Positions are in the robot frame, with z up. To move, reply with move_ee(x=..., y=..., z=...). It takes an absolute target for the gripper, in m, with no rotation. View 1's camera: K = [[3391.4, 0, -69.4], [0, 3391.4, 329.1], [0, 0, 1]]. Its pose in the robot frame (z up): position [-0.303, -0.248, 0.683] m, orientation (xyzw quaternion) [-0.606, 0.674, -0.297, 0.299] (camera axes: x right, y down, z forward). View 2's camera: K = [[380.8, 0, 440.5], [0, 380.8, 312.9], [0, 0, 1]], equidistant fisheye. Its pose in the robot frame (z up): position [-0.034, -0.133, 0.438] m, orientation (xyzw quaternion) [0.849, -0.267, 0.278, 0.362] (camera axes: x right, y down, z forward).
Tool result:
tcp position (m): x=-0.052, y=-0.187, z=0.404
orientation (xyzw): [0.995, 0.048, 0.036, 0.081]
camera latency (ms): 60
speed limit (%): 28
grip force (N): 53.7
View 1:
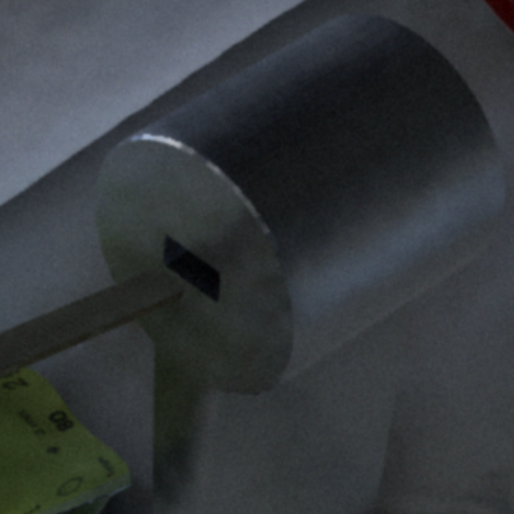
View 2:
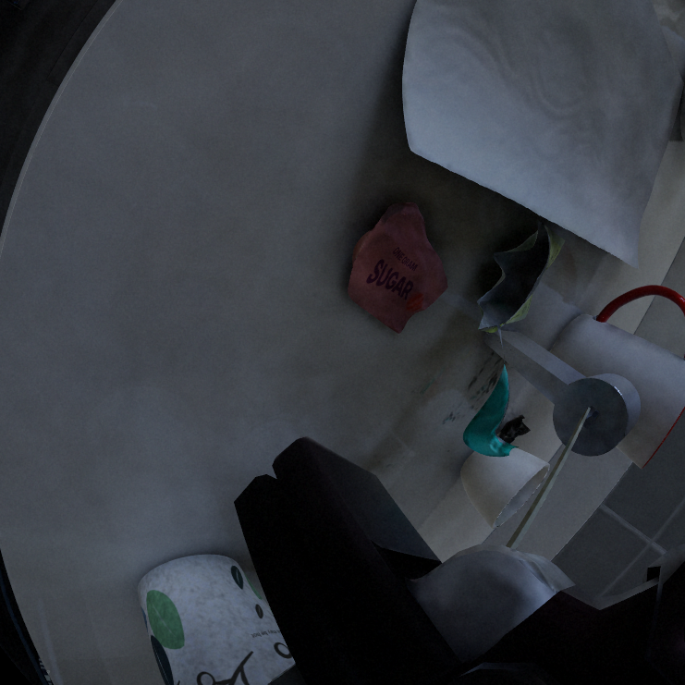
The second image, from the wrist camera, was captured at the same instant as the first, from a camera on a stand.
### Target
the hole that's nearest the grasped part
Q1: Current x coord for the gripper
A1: -0.052 m
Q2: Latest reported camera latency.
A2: 60 ms
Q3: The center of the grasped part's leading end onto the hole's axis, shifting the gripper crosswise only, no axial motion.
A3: move_ee(x=-0.054, y=-0.188, z=0.406)
